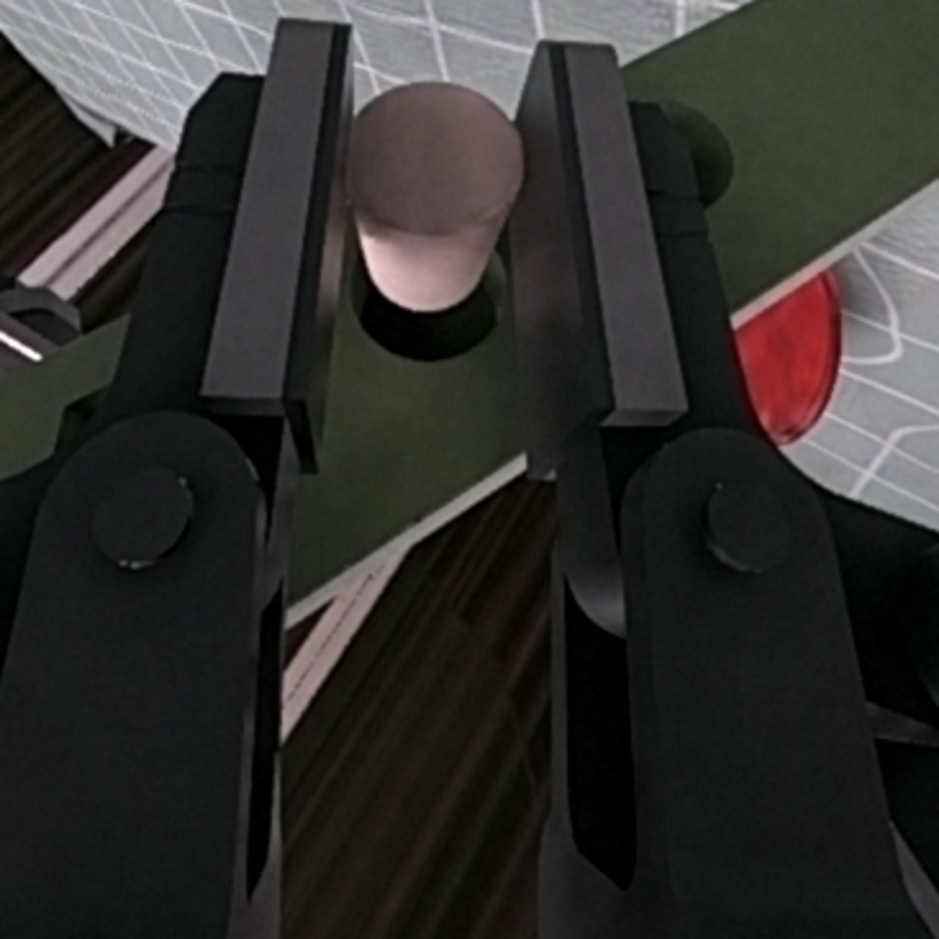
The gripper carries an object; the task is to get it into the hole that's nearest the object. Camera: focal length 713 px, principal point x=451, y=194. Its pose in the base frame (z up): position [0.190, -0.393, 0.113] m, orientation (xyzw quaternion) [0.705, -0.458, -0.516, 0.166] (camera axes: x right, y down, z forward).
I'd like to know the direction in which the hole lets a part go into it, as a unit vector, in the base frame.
[-1.00, -0.03, 0.00]
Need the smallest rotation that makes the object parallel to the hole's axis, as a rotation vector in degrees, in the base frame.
[0, -1, 1]
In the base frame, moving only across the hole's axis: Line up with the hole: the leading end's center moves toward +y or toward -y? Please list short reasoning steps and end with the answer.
Move to the right ≈ 0.3 mm, along [0.02, -0.81, -0.59]
Move further from the camera ≈ -1.8 mm, along [-0.02, 0.59, -0.81]
y: 0.3 × -0.81 + -1.8 × 0.59 = -1.3 mm
Answer: -y
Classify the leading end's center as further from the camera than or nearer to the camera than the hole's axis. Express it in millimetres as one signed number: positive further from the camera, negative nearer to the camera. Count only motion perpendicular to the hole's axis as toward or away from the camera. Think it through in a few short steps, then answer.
Leading end at x=426, y=257, hole at x=428, y=284
Gap along the axis ≈ 5.3 mm
Pushed straight in, it lands at x=426, y=272
Its miss has a component of 11.9 px further from the camera
Scale that way ≈ 6.5 px/mm
Offset = 11.9 / 6.5 = 1.8 mm
Answer: 1.8
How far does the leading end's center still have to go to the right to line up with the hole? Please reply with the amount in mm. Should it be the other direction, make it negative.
0.3
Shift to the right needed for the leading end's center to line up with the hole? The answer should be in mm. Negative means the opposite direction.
0.3
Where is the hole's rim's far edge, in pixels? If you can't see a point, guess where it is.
x=428, y=215
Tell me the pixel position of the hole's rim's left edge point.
x=350, y=285
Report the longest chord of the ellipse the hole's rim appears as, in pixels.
156 px
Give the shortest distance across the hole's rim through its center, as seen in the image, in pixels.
146 px
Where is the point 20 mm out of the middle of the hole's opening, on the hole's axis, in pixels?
x=428, y=220
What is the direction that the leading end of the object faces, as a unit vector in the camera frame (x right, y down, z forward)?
[-0.06, 0.49, 0.87]
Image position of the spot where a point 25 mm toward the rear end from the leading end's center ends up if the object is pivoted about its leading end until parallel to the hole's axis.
x=425, y=160
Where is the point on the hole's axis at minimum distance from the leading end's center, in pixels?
x=428, y=269
